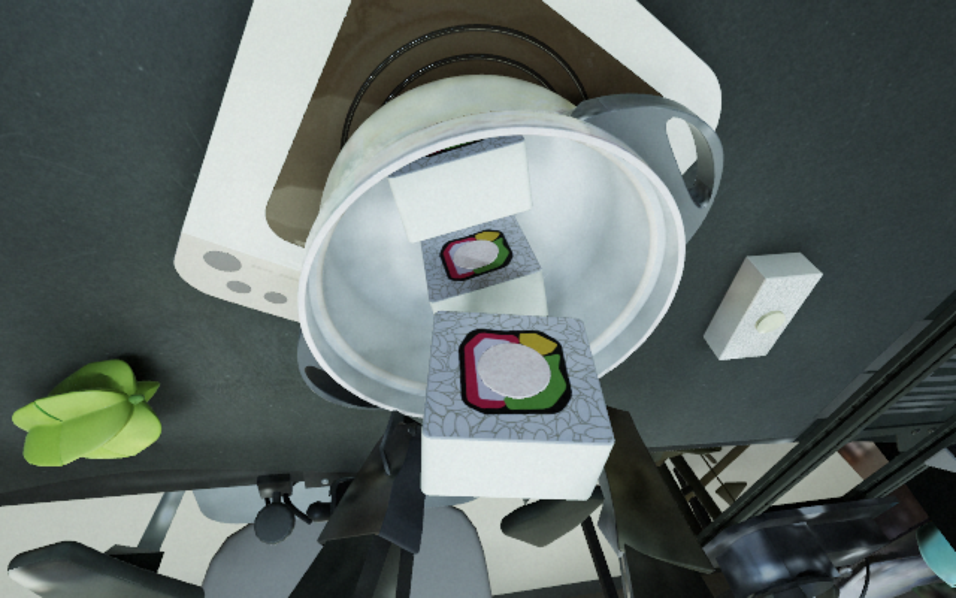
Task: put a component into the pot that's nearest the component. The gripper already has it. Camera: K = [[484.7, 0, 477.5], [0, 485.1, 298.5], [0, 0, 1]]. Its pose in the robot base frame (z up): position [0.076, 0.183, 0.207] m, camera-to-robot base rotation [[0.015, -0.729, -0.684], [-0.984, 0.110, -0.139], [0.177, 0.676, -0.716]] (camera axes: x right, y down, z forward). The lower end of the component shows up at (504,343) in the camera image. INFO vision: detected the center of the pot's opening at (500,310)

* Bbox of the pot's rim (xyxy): [305, 135, 678, 416]
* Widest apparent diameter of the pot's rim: 381 px
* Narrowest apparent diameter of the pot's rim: 270 px
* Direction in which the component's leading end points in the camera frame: [-0.01, -0.63, 0.77]
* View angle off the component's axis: 45°
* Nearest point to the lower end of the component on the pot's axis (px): (515,360)
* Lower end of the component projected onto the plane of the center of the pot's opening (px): (489,293)
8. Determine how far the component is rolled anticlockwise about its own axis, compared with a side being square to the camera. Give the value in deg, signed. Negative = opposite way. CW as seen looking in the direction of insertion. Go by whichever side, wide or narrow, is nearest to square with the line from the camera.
-10
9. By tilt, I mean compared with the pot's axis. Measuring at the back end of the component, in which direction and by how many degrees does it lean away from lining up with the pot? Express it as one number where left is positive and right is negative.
+8°
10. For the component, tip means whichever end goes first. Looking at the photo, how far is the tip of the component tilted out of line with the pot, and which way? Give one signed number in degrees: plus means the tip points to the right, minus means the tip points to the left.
8°
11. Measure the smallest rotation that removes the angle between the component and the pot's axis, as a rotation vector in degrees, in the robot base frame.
[10, -4, 0]
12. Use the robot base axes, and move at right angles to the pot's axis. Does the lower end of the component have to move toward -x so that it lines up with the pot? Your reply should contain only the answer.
Yes
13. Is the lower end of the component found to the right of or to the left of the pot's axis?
Left
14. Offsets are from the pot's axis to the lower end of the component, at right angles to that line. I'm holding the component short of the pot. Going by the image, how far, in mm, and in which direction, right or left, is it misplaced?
1.5 mm, left
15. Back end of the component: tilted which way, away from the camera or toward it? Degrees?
Toward the camera, 6°
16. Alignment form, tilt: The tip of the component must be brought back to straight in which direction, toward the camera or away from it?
The tip must be brought back 6° toward the camera.
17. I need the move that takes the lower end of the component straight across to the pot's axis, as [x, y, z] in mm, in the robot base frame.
[-7.4, -3.4, 0.0]
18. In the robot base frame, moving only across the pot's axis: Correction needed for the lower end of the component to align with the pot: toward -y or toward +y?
-y
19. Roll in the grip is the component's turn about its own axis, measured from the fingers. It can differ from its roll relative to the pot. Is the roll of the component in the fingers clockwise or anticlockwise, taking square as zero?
Clockwise
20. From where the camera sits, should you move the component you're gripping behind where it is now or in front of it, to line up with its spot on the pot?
Behind
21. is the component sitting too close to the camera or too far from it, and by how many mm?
too close to the camera, 8.0 mm
